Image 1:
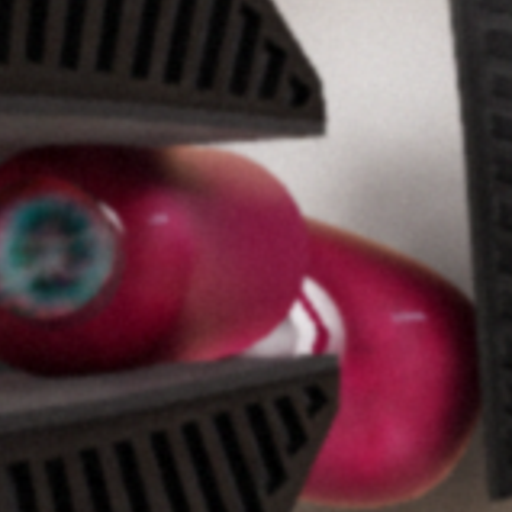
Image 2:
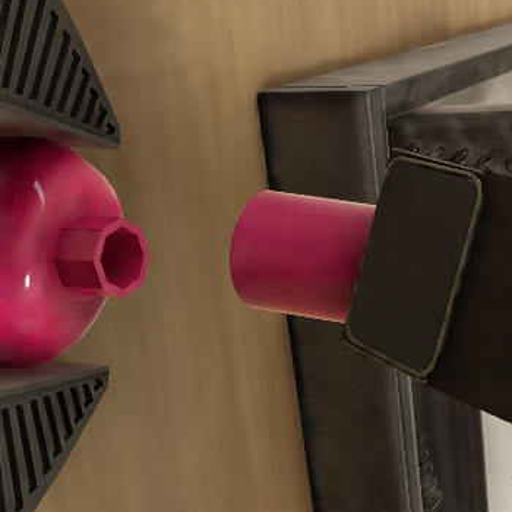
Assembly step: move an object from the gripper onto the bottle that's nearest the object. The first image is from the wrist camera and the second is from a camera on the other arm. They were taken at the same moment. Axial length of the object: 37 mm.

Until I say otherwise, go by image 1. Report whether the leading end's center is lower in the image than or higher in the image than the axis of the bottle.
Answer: higher
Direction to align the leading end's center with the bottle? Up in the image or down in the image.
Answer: down
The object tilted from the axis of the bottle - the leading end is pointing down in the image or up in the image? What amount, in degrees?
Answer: 5.0 deg up
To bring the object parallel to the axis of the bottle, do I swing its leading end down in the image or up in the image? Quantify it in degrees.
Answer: 5.0 deg down
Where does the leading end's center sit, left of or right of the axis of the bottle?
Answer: right
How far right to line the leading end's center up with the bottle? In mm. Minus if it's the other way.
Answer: -2
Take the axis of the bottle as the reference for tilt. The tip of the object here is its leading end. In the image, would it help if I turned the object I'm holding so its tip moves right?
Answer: No
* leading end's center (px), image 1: (202, 253)
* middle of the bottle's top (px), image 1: (242, 341)
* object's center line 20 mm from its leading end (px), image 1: (126, 257)
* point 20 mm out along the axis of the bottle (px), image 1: (199, 332)
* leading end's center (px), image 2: (259, 249)
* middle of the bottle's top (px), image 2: (122, 258)
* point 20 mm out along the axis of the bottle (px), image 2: (221, 263)
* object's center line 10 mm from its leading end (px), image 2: (318, 258)
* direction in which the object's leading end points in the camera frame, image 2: [-0.94, -0.16, 0.30]
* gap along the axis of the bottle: 31 mm
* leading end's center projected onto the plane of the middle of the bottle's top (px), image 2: (97, 240)
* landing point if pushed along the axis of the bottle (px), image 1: (267, 275)
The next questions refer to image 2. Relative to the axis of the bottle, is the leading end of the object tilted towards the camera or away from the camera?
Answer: towards
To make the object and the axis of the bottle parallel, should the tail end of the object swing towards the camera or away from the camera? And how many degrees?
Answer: 4.6 deg towards
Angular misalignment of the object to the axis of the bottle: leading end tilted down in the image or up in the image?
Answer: up
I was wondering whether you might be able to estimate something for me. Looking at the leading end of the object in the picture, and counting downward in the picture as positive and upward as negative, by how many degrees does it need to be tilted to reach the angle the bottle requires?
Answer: +5.1°
